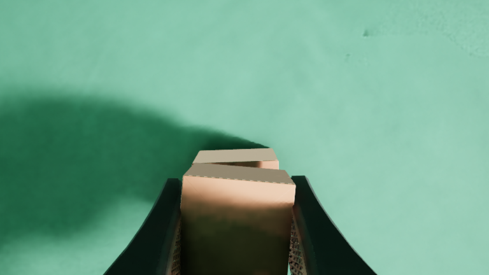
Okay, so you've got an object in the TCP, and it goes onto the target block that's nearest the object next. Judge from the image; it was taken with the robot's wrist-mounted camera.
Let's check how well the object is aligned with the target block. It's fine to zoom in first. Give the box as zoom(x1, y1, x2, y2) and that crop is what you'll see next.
zoom(160, 95, 340, 275)
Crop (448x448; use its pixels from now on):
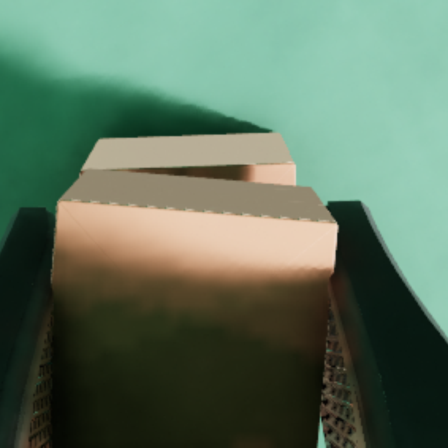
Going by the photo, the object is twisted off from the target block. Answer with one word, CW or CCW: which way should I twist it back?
CCW
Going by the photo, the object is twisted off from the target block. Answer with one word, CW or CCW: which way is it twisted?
CW
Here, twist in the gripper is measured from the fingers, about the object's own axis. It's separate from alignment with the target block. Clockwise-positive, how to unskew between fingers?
-6°
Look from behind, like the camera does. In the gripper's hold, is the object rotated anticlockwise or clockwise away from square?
It's rotated clockwise by 6 degrees.
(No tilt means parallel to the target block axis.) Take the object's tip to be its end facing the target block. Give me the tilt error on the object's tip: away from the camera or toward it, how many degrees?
Away from the camera, 4°
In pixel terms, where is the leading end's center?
(190, 285)
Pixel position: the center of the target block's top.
(191, 268)
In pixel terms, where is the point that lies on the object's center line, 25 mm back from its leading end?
(187, 334)
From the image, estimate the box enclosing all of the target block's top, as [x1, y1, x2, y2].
[77, 161, 302, 372]
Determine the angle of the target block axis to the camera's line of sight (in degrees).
15°
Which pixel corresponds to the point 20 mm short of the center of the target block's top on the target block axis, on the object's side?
(190, 311)
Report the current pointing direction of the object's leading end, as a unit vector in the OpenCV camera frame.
[0.00, -0.06, 1.00]
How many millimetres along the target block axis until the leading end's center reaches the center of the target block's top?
8.5 mm
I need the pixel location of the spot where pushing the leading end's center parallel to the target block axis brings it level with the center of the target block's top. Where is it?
(191, 268)
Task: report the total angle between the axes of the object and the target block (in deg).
4°
